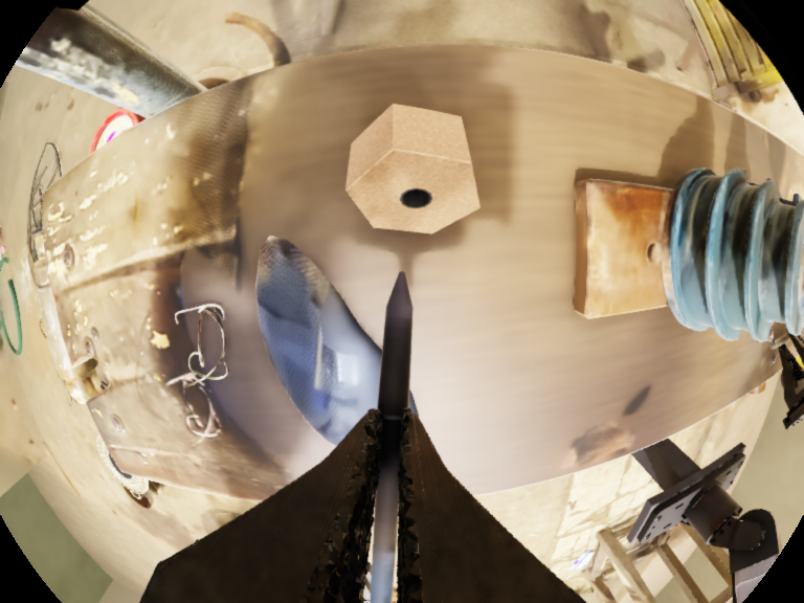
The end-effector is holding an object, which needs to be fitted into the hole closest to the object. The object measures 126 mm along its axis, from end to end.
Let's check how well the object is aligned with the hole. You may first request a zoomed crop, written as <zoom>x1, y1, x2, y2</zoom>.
<zoom>270, 120, 550, 400</zoom>
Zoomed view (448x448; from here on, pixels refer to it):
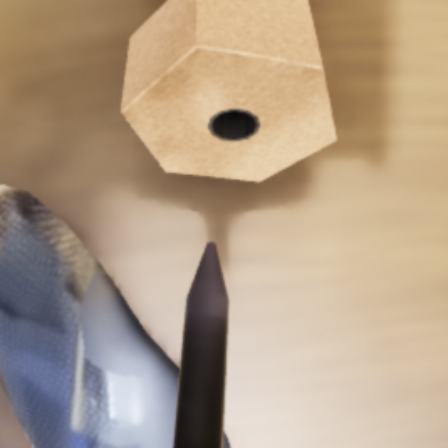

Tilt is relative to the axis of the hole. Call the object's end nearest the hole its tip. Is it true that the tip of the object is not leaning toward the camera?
No

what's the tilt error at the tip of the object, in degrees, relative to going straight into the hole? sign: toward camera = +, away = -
+3°

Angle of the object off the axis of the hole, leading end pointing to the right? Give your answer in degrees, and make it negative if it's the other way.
4

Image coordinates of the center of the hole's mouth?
(234, 125)

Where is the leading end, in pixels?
(211, 243)

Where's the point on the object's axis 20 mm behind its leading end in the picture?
(205, 334)

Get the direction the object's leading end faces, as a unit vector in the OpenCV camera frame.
[0.06, -0.95, 0.30]

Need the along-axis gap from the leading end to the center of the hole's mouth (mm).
32.5

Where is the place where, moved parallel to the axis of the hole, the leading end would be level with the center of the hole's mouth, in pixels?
(209, 126)
